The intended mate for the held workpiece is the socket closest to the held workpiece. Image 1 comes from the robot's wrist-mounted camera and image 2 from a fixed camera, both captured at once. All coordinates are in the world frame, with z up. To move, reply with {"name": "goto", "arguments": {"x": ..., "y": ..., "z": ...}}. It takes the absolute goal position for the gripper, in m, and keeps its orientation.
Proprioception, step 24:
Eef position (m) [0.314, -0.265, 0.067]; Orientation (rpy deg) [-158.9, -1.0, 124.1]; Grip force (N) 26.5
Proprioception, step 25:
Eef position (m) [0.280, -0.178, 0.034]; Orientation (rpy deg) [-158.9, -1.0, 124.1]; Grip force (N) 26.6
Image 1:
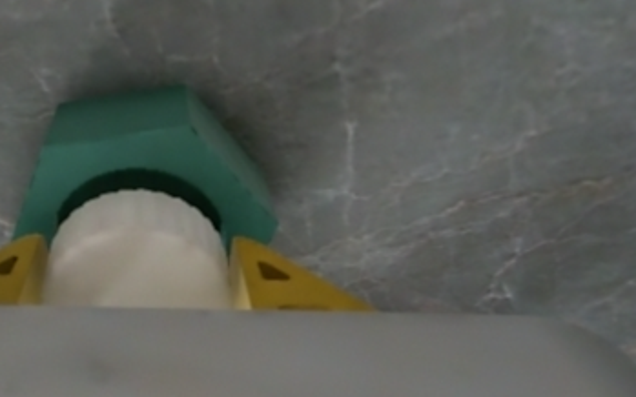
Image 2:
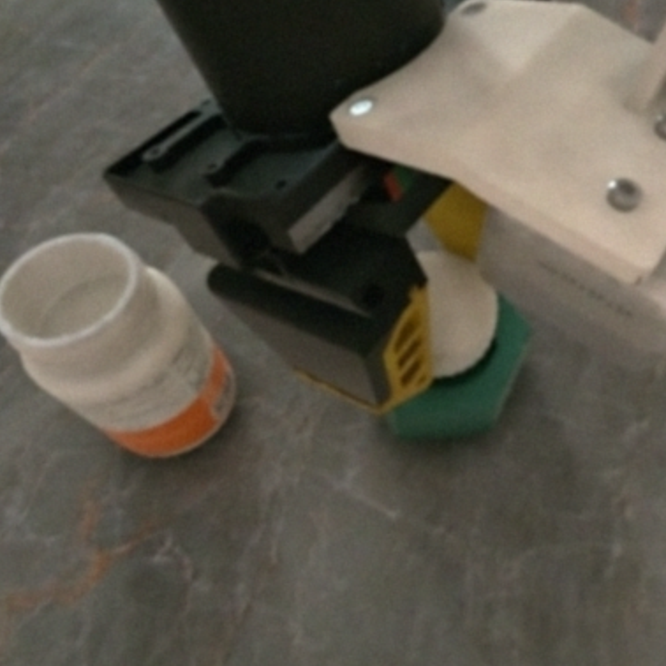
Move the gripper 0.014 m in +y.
{"name": "goto", "arguments": {"x": 0.280, "y": -0.164, "z": 0.034}}
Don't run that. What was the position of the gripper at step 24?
[0.314, -0.265, 0.067]
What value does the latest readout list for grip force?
26.6 N
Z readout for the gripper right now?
0.034 m
